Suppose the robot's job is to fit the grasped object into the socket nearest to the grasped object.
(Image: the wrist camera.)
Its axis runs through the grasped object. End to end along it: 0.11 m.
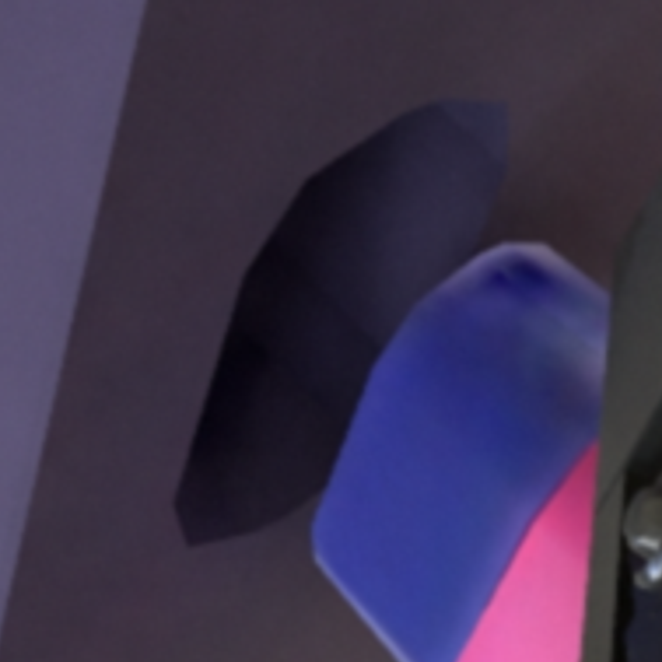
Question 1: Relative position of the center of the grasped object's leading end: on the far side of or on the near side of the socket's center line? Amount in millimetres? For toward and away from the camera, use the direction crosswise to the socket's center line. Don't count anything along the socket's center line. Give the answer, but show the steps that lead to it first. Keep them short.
Leading end at (425, 407), socket at (341, 335)
Gap along the axis ≈ 2.8 mm
Pushed straight in, it lands at (390, 373)
Its miss has a component of 61.8 px to the far side
Scale that way ≈ 7.92 px/mm
Offset = 61.8 / 7.92 = 7.8 mm
=> 7.8 mm to the far side
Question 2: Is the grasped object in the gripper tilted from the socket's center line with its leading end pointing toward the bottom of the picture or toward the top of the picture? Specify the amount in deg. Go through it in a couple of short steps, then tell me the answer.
Leading end at (425, 407)
10 mm back along its center line: (557, 536)
If it were straight, that would be at (556, 536)
The difference has a component of 0.8 px toward the top of the picture
At about 19.74 px/mm, that's 0.8 / 19.74 = 0.0 mm
Its tail end leans asin(0.0 / 10) = 0° that way
=> 0°
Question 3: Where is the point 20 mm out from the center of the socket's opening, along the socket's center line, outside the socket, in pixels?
(624, 615)
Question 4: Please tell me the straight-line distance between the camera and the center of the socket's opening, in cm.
10.0 cm
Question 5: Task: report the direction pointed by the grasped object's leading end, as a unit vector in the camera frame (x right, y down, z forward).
[-0.68, -0.66, 0.32]
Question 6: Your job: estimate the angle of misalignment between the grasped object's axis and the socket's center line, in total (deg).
0
